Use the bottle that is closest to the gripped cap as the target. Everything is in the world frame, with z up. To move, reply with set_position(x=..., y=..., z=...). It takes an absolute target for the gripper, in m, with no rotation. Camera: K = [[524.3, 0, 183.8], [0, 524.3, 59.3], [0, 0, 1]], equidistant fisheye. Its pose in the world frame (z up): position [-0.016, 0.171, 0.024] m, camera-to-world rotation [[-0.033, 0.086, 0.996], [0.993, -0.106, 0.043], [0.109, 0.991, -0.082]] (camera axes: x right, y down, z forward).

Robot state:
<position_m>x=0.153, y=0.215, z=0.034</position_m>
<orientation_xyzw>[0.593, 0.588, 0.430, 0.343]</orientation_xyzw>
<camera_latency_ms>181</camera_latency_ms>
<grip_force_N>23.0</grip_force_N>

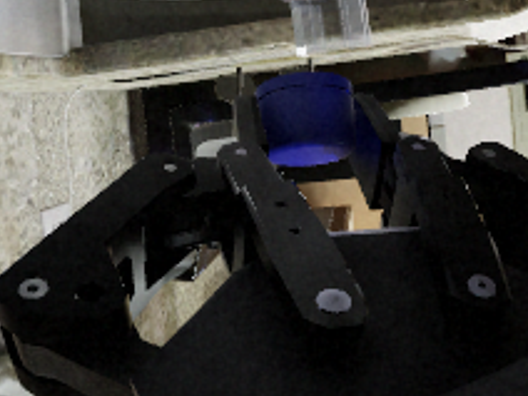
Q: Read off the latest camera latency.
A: 181 ms

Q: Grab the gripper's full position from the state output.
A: x=0.153, y=0.215, z=0.034
